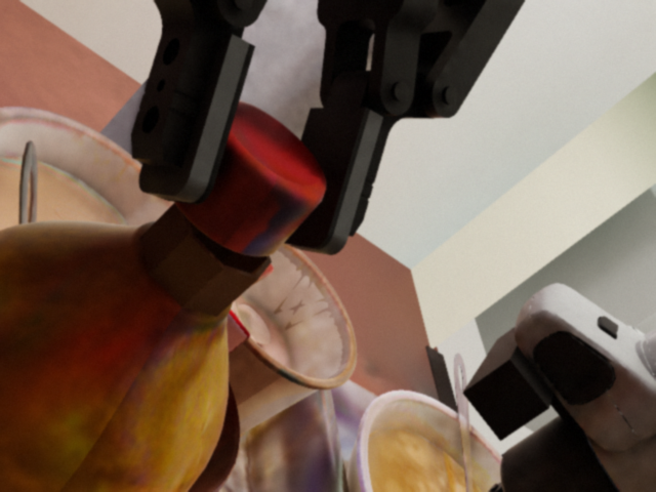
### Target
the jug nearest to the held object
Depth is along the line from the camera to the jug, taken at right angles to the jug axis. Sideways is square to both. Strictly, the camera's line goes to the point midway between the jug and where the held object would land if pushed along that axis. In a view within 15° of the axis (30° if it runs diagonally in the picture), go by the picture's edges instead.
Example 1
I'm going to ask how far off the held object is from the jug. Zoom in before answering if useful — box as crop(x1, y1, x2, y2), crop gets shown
crop(50, 110, 300, 360)
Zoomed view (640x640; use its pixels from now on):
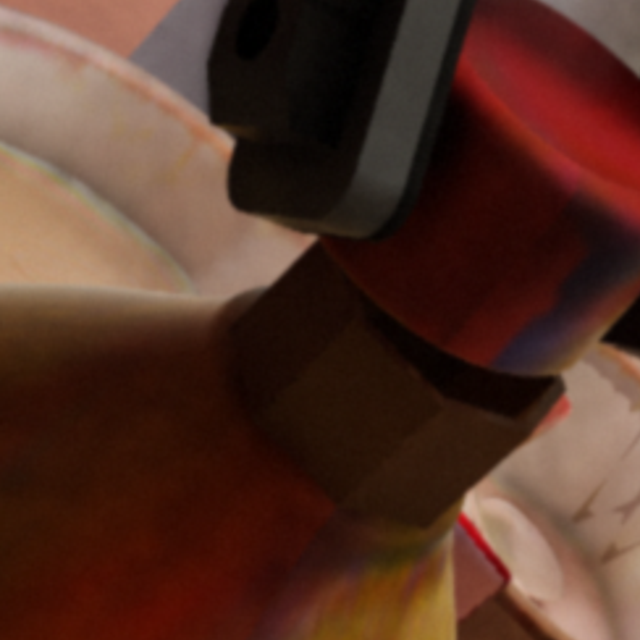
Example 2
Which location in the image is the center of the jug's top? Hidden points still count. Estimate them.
(450, 310)
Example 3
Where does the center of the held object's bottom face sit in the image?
(437, 247)
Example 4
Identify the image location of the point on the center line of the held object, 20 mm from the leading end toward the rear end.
(556, 103)
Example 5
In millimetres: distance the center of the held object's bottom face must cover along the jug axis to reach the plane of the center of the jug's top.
4.1 mm
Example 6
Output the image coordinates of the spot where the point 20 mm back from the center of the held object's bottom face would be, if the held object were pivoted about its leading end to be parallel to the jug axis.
(571, 118)
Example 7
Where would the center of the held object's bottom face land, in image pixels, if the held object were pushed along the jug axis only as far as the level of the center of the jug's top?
(411, 273)
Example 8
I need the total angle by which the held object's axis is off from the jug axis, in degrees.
5.8 degrees
